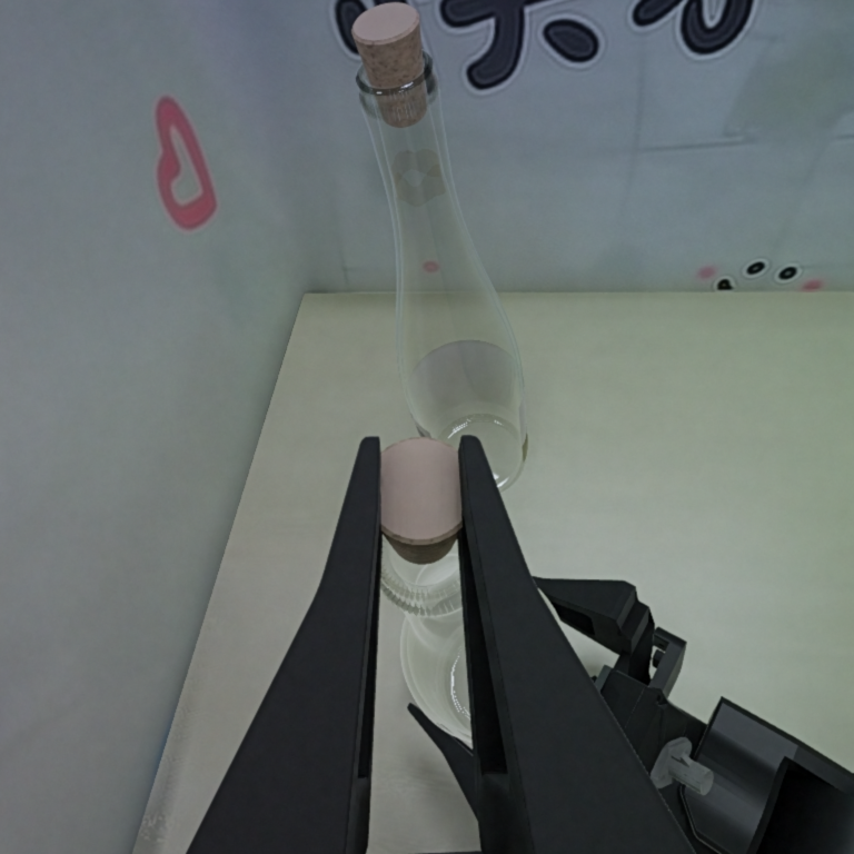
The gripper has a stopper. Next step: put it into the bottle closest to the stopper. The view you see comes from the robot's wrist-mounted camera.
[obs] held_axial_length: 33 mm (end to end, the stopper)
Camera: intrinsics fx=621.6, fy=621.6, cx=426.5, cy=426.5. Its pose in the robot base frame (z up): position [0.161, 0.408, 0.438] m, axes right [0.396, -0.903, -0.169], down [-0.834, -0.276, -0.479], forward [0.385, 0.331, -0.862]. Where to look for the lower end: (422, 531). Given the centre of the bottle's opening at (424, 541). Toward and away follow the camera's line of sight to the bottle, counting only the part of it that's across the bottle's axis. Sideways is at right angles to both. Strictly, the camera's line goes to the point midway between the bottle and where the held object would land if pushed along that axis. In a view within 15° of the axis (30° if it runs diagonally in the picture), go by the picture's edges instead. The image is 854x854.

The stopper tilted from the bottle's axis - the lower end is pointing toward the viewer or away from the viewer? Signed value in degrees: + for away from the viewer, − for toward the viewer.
8
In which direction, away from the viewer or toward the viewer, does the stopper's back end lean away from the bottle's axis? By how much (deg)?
Toward, 8°
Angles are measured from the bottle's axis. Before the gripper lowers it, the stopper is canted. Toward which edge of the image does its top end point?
Right
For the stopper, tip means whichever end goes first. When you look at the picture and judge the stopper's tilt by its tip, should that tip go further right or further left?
The tip should go further right.
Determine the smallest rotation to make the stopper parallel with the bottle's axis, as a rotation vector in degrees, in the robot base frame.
[-10, 0, 0]
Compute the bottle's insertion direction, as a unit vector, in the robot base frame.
[0.00, 0.00, -1.00]
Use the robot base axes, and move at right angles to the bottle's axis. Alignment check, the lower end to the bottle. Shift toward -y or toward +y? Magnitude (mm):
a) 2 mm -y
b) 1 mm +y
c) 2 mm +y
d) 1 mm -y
d
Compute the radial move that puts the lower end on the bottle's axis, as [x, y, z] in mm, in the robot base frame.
[-1.7, -0.8, 0.0]
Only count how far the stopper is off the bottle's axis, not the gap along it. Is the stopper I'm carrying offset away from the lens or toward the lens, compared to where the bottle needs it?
It's offset away from the lens.
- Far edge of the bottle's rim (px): (405, 506)
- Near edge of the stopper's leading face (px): (438, 562)
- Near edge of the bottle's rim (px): (444, 580)
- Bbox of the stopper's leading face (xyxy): [388, 499, 456, 565]
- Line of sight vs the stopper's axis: 15°
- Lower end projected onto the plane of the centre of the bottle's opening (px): (424, 534)
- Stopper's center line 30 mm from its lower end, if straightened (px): (397, 483)
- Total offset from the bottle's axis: 2 mm
